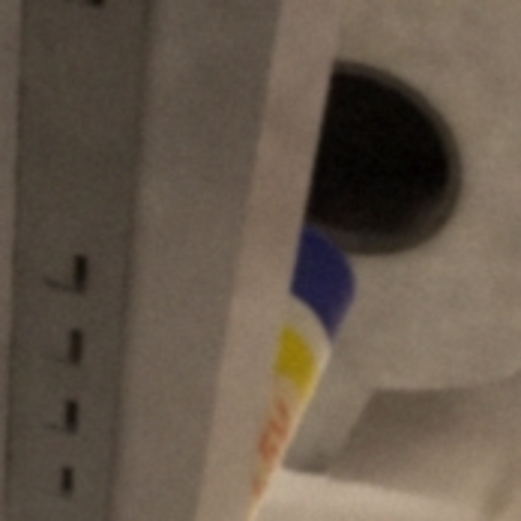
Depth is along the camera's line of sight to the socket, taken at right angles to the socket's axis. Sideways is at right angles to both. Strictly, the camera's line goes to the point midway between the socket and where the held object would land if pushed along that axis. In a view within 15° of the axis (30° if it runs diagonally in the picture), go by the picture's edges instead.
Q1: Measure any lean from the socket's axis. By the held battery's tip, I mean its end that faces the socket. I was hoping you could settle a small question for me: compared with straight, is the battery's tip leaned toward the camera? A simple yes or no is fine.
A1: Yes
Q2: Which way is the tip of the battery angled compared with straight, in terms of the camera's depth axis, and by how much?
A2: Toward the camera, 6°
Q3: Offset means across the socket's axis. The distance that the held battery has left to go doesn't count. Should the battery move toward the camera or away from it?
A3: toward
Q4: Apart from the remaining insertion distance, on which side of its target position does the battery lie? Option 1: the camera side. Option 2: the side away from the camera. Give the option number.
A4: 2
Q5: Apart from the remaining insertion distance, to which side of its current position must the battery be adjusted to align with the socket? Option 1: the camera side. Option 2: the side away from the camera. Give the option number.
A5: 1
